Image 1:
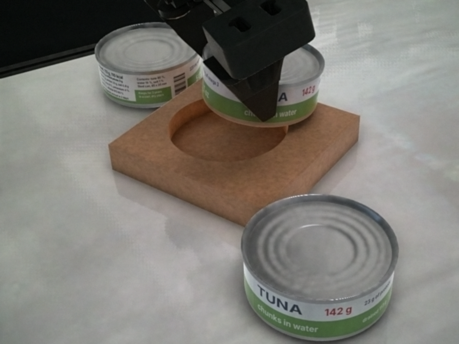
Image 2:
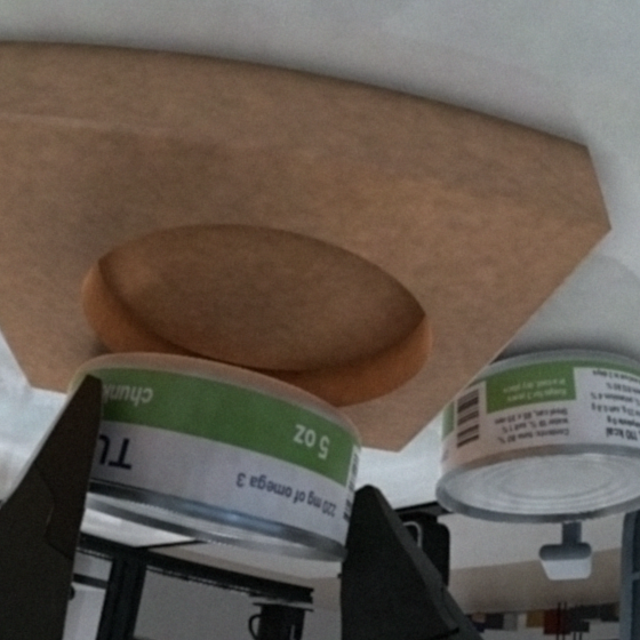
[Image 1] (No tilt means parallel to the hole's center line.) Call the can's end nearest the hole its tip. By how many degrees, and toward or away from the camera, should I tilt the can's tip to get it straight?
3.2 degrees, away from the camera.

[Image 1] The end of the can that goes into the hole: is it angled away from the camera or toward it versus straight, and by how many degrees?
Toward the camera, 3.2°

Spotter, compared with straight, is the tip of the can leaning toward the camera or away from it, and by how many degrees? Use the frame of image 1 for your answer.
Toward the camera, 3.2°

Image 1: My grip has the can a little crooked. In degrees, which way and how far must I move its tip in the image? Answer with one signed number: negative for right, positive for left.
-6.3°

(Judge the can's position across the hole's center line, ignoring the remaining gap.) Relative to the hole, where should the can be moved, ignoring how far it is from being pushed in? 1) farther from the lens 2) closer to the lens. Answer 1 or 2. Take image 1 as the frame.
2

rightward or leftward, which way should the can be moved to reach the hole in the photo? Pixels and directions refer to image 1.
leftward

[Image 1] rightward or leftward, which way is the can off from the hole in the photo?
rightward
